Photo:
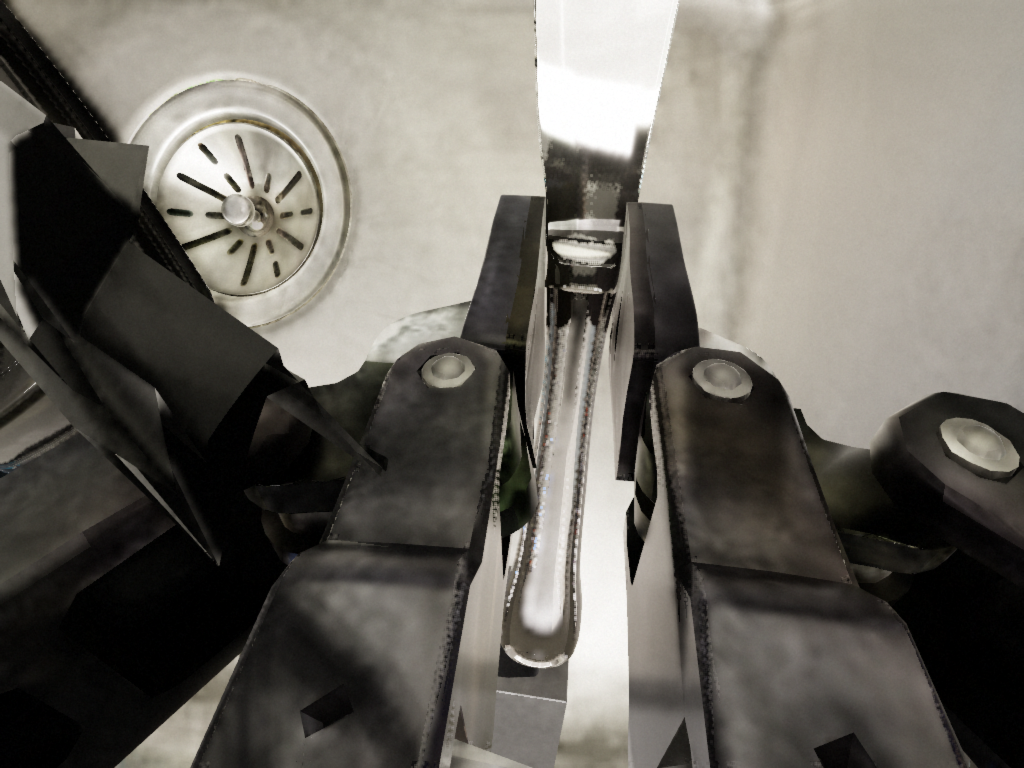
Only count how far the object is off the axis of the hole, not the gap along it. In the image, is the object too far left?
No
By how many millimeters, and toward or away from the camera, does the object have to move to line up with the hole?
11.4 mm away from the camera.
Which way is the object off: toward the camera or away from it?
Toward the camera, 11.4 mm.
